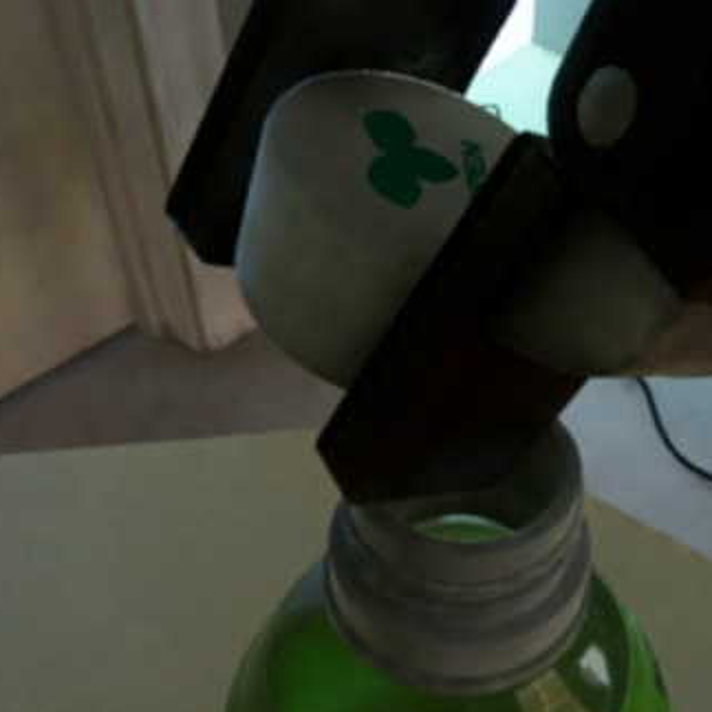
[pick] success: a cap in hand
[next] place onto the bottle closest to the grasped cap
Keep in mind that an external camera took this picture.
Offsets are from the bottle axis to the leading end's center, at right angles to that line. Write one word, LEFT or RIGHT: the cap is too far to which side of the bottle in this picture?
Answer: LEFT
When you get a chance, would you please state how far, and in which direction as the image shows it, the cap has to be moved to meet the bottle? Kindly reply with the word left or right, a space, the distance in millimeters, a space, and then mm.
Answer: right 8.4 mm
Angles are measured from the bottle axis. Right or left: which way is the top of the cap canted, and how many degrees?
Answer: Right, 17 degrees
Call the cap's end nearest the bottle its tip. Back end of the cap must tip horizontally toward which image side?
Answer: Left
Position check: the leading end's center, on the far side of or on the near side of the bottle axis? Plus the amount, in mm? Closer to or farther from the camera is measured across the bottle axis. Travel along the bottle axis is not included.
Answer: far side, 10.7 mm
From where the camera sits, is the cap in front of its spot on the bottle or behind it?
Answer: behind
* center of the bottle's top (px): (465,462)
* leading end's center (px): (383,302)
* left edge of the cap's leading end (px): (233,265)
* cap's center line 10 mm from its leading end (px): (409,226)
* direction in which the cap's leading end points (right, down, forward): [-0.39, 0.58, 0.71]
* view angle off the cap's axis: 50 deg
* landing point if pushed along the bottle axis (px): (387,390)
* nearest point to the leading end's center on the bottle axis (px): (468,376)
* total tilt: 17 deg
